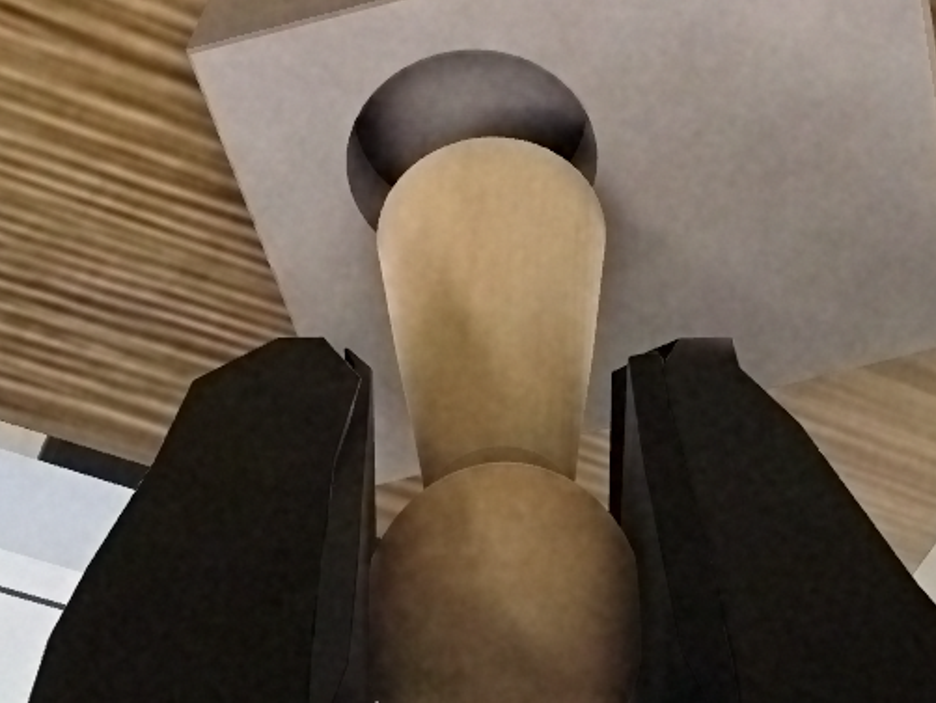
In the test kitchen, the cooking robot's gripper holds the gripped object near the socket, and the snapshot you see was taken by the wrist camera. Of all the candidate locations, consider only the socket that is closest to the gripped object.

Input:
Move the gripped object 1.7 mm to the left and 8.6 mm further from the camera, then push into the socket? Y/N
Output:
No. That move goes the wrong way. Move the gripped object 1.7 mm to the left and 8.6 mm nearer to the camera. Then slide it straight in.
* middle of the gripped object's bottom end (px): [491, 237]
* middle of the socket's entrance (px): [472, 163]
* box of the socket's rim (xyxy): [346, 49, 597, 270]
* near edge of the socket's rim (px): [467, 49]
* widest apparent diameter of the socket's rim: 251 px
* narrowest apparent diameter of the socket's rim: 219 px
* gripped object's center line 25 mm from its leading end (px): [496, 387]
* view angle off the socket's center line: 29 degrees
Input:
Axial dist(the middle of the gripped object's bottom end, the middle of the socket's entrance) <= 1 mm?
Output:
yes
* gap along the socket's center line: 0.8 mm
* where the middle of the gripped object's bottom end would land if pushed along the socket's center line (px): [491, 233]
